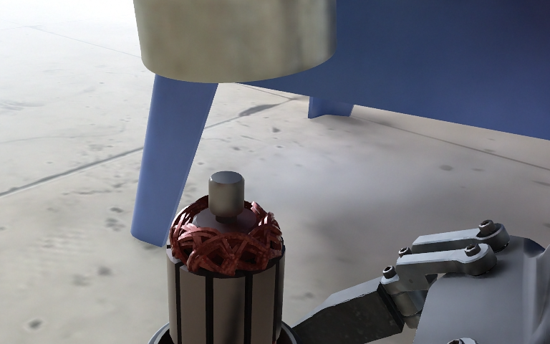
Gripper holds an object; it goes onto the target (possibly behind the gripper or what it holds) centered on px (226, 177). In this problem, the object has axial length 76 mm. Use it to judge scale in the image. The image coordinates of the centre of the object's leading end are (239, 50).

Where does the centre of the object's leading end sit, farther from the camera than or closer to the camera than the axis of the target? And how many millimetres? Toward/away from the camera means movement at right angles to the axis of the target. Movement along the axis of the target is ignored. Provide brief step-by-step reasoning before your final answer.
Leading end at (239, 50), target at (226, 177)
Gap along the axis ≈ 39.2 mm
Pushed straight on, it lands at (238, 167)
Its miss has a component of 9.3 px farther from the camera
Scale that way ≈ 1.24 px/mm
Offset = 9.3 / 1.24 = 7.5 mm
So: 7.5 mm farther
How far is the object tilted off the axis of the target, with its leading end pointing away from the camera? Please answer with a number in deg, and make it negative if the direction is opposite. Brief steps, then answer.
If it were straight, the object would be seen about 78° from end-on
It's seen about 74° from end-on
Its top leans 78 - 74 = 4° closer to the camera, so its leading end points farther from the camera
So: 4
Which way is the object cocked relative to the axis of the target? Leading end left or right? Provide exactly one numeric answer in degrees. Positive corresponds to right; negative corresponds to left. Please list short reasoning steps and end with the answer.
Leading end at (239, 50)
10 mm back along its center line: (237, 17)
If it were straight, that would be at (240, 16)
The difference has a component of 3.3 px left
At about 3.37 px/mm, that's 3.3 / 3.37 = 1.0 mm
Its top leans asin(1.0 / 10) = 6° that way, so its leading end points right
So: 6
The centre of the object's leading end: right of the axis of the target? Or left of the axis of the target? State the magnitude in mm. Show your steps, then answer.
Leading end at (239, 50), target at (226, 177)
Gap along the axis ≈ 39.2 mm
Pushed straight on, it lands at (238, 167)
Its miss has a component of 11.4 px right
Scale that way ≈ 3.08 px/mm
Offset = 11.4 / 3.08 = 3.7 mm
So: 3.7 mm right
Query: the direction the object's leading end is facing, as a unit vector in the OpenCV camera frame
[0.05, 0.88, 0.47]
